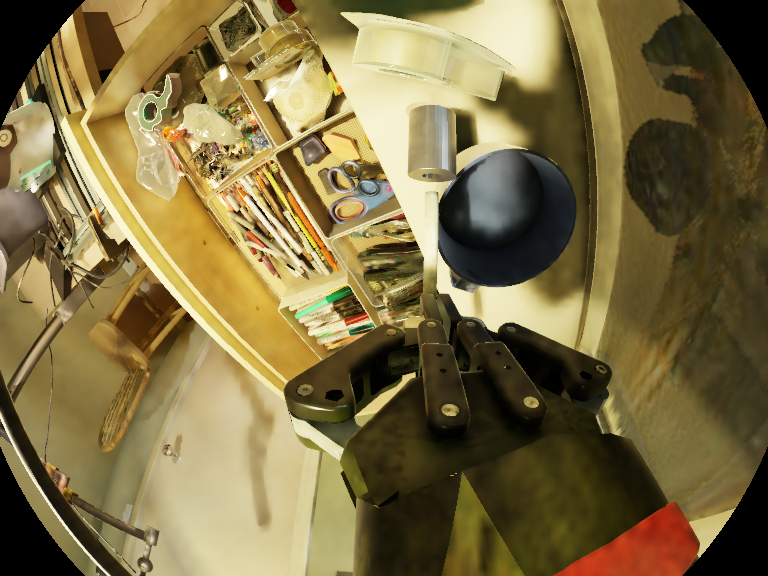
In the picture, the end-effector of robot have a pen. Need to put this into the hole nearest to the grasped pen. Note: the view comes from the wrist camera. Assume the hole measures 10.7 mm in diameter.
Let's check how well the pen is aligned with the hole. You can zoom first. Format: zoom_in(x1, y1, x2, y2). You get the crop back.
zoom_in(380, 130, 480, 230)
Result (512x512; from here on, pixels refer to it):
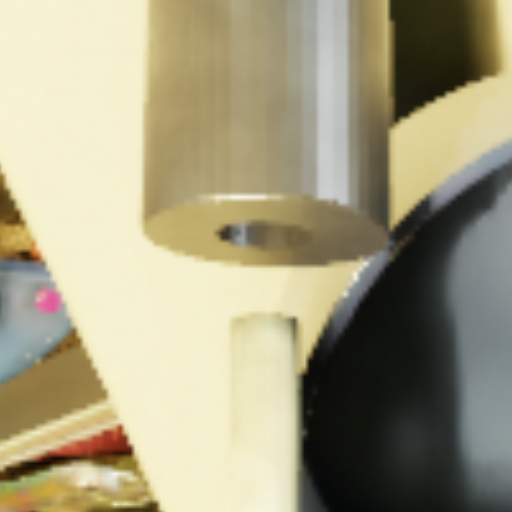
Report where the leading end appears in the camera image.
(264, 318)
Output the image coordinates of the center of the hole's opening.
(265, 235)
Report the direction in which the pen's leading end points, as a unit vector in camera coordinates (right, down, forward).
[0.01, -0.99, -0.15]
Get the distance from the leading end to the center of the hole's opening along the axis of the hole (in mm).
7 mm
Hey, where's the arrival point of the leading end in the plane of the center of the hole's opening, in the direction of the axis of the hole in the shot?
(265, 256)
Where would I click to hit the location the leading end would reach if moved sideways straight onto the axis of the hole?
(264, 301)
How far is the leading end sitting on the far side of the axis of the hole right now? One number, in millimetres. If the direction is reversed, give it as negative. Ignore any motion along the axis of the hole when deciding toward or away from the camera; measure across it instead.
8
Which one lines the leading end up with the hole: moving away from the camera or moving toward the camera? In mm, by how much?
toward, 8 mm
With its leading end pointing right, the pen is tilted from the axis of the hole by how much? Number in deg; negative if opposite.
-1
